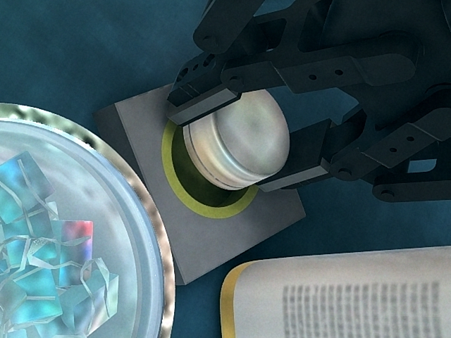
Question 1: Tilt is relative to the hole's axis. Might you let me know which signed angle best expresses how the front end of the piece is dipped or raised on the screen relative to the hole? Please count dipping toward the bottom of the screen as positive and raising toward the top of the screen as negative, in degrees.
+7.7°
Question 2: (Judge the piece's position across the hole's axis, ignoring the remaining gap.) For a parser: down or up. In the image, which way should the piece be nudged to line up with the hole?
down
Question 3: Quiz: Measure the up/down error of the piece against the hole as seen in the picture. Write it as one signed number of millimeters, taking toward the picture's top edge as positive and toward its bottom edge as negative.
+5 mm
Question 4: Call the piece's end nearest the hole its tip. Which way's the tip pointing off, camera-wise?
Toward the camera.
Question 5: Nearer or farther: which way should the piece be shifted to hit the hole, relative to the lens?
Nearer
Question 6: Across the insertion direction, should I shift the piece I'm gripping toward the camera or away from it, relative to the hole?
I should shift it toward the camera.
